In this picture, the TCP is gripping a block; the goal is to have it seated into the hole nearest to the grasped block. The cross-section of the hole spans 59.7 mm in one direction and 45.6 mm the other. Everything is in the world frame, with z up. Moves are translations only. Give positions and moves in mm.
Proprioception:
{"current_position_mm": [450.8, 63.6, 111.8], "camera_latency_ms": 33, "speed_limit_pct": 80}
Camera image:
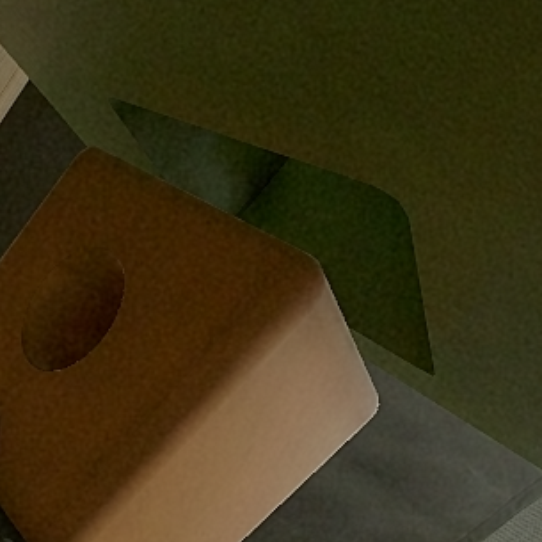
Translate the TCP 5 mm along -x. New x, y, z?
[445.8, 63.6, 111.8]
